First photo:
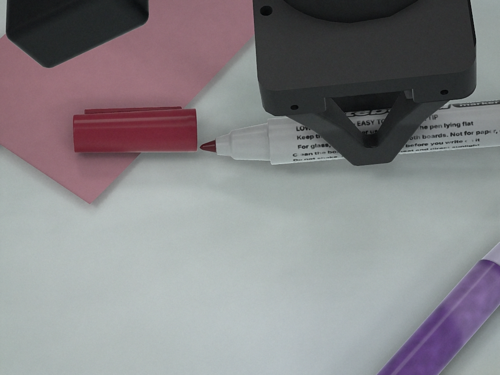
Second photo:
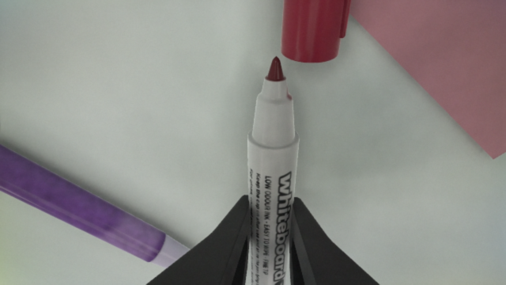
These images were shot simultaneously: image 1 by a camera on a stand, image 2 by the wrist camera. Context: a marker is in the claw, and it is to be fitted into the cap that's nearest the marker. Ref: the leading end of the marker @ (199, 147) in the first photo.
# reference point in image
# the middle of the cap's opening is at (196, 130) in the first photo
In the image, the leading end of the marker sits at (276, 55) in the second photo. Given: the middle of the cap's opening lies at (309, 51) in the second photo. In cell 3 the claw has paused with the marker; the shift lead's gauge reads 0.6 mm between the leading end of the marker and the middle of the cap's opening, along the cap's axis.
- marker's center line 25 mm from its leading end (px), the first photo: (269, 141)
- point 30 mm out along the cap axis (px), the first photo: (279, 127)
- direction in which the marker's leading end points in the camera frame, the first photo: [-1.00, 0.08, 0.04]
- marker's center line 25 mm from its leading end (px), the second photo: (273, 135)
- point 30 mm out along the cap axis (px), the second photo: (300, 139)
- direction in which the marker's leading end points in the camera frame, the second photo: [0.00, -0.85, -0.53]
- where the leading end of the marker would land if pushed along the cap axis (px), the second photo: (276, 53)
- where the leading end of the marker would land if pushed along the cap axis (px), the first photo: (197, 147)
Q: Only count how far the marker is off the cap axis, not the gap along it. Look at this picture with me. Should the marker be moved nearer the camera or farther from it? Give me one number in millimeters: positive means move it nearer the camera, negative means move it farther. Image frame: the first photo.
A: -6 mm
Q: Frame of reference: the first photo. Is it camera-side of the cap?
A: Yes.
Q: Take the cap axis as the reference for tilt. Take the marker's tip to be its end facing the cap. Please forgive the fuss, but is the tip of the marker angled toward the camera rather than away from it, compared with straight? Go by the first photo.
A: No
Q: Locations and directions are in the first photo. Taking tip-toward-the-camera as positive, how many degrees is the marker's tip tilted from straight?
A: -5 degrees
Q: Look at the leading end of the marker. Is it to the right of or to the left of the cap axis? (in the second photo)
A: left
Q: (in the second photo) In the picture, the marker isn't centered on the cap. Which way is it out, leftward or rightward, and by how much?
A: Leftward, 9 mm
